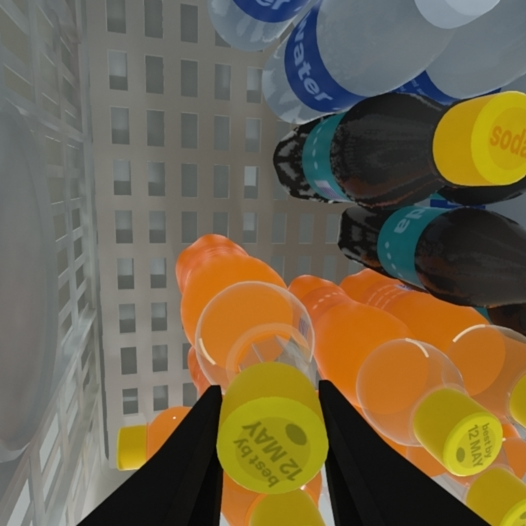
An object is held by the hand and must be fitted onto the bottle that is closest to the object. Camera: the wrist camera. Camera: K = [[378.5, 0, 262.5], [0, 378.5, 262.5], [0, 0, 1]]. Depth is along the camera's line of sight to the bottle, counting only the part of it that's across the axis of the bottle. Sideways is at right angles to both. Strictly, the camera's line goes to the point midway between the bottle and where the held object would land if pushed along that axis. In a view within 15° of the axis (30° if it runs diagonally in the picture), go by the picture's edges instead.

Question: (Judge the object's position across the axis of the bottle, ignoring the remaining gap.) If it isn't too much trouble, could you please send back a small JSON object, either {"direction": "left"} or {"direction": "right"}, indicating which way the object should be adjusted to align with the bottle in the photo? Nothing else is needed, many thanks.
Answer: {"direction": "right"}

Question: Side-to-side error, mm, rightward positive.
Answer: -6.0 mm

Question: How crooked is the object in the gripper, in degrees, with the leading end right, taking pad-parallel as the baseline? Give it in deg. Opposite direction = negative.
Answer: -1

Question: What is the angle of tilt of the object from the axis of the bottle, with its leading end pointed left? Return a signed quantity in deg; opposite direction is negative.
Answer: -13
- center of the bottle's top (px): (283, 387)
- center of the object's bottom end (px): (270, 405)
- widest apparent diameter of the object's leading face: 95 px
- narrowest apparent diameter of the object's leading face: 84 px
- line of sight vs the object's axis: 33°
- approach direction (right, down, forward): [-0.26, -0.21, 0.94]
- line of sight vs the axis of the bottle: 35°

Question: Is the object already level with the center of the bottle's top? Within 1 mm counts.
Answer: no
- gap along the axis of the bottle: 8.4 mm
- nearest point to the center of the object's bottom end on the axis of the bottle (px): (291, 401)
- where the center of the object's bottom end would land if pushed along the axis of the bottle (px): (263, 390)
